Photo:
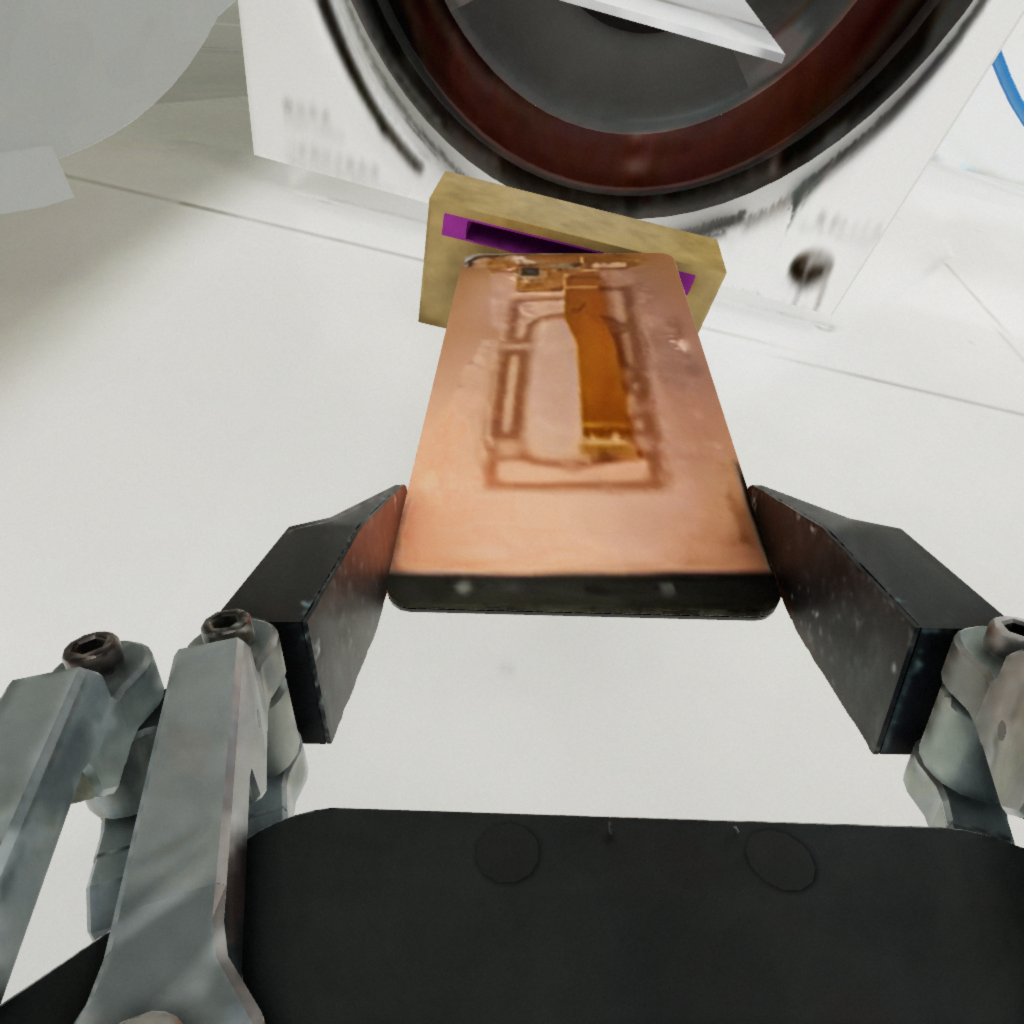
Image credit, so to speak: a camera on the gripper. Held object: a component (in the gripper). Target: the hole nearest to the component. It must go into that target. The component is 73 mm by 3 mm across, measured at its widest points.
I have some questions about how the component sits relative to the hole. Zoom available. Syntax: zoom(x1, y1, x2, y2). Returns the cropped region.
zoom(230, 130, 800, 700)
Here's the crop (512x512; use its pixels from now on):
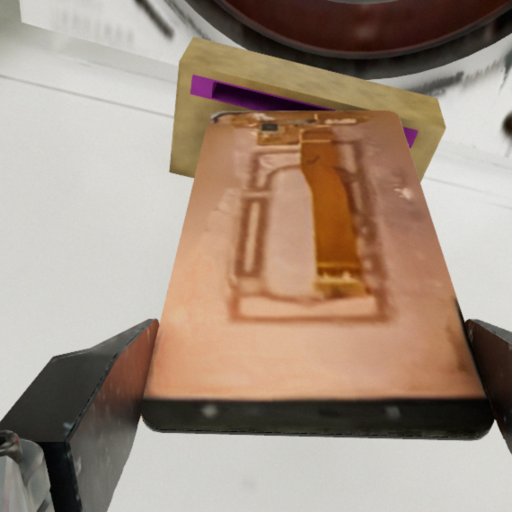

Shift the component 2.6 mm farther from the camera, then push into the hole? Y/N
No. Tilt the component's back end 4° left, pivoting on its leading end. Turn it 12° clockwise, as seen from its back end. Then make that move, and push it straight in.

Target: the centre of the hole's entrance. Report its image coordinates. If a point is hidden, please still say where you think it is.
(304, 112)

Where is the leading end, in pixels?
(302, 114)

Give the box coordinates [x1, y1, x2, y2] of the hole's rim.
[211, 81, 397, 142]

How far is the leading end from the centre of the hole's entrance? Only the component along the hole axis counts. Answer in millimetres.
7.9 mm

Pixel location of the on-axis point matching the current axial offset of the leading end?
(303, 120)

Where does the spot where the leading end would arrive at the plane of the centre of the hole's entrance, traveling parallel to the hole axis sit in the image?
(303, 105)
